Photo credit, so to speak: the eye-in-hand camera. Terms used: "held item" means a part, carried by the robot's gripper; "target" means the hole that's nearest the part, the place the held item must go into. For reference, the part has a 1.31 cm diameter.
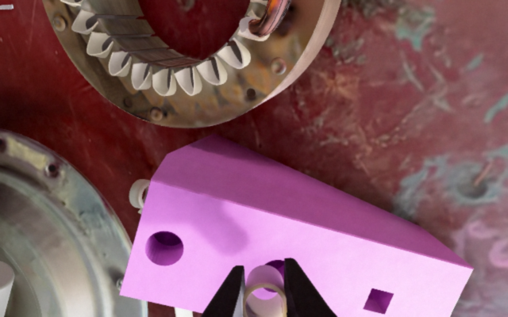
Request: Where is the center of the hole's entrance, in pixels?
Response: [276, 276]
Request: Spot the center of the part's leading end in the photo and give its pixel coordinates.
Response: [264, 283]
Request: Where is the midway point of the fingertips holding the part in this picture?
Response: [264, 277]
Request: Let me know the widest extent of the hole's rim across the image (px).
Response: 36
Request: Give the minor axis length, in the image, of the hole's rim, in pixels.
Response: 32
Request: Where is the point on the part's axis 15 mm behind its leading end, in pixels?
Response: [264, 295]
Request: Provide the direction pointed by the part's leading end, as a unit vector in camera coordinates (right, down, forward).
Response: [0.03, 0.09, 1.00]
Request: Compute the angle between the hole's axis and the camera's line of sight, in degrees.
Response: 33
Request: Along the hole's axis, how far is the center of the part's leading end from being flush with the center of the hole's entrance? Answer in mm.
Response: 13.4 mm
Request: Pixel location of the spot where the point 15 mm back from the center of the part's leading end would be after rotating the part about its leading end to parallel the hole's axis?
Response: [270, 310]
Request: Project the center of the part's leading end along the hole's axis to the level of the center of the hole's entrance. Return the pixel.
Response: [260, 264]
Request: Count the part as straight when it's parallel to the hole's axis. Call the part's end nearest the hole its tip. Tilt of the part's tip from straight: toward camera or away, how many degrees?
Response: Away, 20°
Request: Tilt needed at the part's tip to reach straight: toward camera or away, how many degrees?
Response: Toward, 20°
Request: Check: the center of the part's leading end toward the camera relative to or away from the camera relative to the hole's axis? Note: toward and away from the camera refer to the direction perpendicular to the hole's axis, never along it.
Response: toward
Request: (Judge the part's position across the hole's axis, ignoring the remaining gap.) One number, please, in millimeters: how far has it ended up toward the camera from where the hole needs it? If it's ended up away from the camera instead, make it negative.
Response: +7.0 mm
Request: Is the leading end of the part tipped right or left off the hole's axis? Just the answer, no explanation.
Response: right
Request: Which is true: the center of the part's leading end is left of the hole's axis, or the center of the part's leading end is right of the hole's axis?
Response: left
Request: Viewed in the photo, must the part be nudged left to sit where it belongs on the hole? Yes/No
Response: No
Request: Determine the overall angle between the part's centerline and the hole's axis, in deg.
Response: 20
